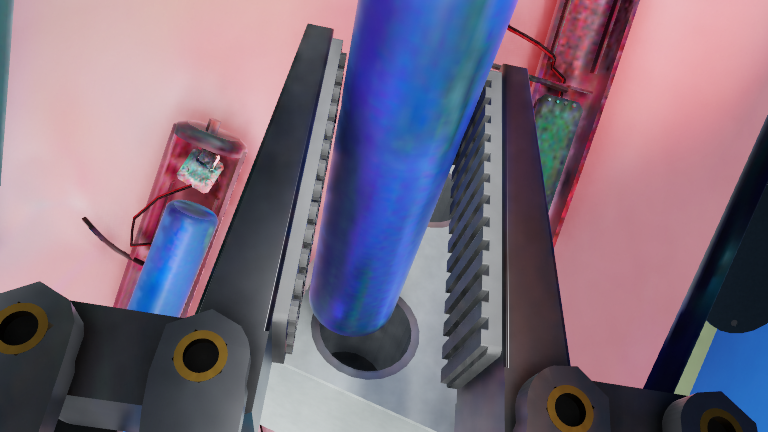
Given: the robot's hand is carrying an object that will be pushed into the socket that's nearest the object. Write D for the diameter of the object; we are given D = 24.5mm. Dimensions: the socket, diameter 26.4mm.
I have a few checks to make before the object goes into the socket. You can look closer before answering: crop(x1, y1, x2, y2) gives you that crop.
crop(140, 12, 560, 432)
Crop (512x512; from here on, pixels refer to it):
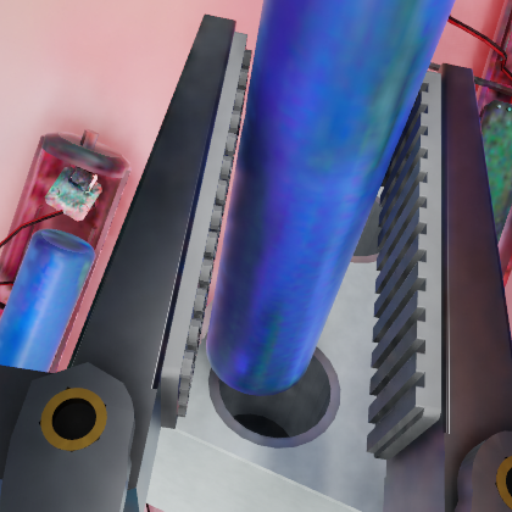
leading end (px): (257, 352)
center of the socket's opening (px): (275, 385)
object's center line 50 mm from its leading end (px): (296, 213)
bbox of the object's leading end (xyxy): [206, 310, 307, 398]
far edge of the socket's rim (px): (289, 340)
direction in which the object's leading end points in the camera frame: [-0.19, 0.62, 0.76]
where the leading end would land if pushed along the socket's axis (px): (256, 357)
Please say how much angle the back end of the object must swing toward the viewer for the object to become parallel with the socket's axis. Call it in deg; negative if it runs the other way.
-2.5
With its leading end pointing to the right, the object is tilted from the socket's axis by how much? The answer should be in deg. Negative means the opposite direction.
0.3
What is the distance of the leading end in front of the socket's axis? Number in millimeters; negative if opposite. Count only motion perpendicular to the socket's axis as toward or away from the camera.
-6
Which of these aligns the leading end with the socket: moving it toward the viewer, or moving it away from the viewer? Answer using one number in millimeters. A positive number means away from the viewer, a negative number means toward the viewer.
-6
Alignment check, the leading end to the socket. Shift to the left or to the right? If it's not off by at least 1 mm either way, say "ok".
right
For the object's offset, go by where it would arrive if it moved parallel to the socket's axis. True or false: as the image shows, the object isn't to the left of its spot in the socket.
False
